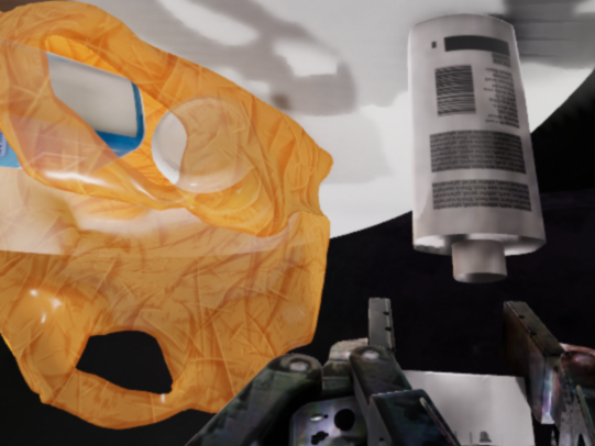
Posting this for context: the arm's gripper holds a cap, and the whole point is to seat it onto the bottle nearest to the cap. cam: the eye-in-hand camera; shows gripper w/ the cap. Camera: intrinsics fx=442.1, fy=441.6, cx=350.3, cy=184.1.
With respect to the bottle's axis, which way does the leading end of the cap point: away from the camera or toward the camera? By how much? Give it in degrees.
1.8° away
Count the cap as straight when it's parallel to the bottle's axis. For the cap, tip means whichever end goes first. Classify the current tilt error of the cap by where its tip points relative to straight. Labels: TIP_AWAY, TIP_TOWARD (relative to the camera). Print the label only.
TIP_AWAY
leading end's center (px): (451, 374)
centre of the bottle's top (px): (480, 278)
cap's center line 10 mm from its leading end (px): (453, 407)
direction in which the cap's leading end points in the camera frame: [0.05, -0.91, 0.42]
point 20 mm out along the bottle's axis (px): (485, 338)
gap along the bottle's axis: 31 mm
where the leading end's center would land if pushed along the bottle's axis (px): (446, 278)
